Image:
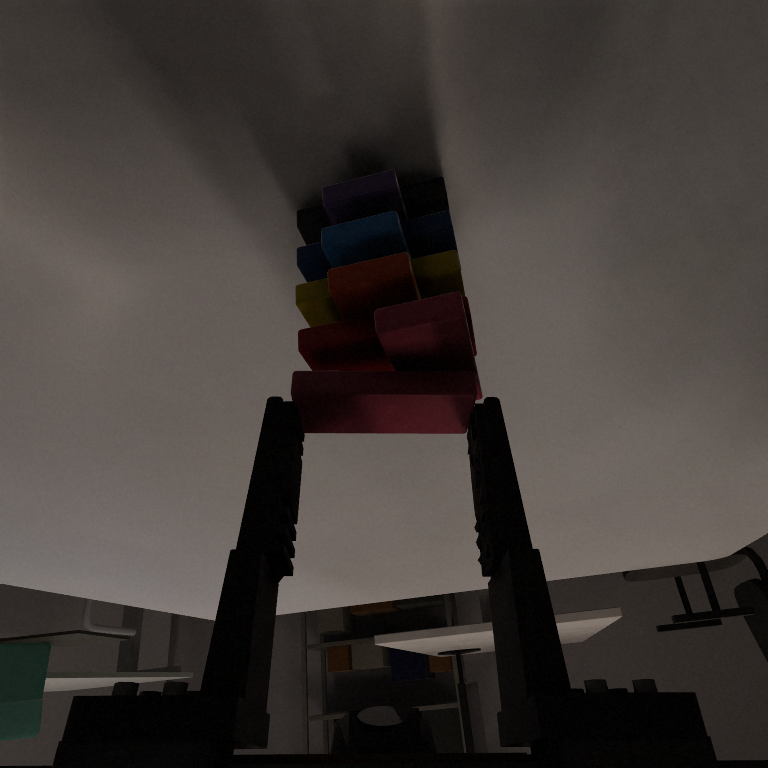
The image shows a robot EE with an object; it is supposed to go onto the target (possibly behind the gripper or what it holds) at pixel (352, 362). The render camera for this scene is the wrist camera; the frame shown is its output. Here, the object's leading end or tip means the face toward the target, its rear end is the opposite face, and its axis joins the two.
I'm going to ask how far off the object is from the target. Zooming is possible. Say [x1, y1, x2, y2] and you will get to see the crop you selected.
[220, 240, 520, 540]
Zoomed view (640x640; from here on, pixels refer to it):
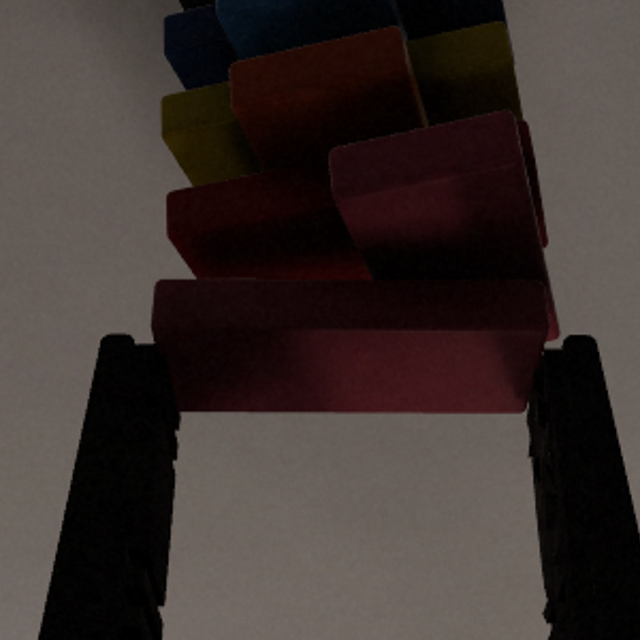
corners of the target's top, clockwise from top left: (161, 237), (357, 198), (390, 281), (216, 314)
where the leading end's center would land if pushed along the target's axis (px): (341, 252)
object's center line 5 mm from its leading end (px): (349, 361)

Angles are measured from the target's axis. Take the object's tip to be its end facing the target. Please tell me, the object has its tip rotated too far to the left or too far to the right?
Too far to the right.
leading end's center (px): (349, 324)
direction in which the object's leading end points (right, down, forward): [-0.01, -0.84, 0.55]
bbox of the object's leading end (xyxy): [154, 275, 546, 367]

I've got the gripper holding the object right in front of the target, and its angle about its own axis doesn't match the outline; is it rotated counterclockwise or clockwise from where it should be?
It's rotated 14° clockwise from where it should be.

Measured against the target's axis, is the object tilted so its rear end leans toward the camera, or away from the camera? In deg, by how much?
toward, 5 degrees

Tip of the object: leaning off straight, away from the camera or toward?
Away
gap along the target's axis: 9.7 mm
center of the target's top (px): (281, 260)
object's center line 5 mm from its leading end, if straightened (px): (352, 362)
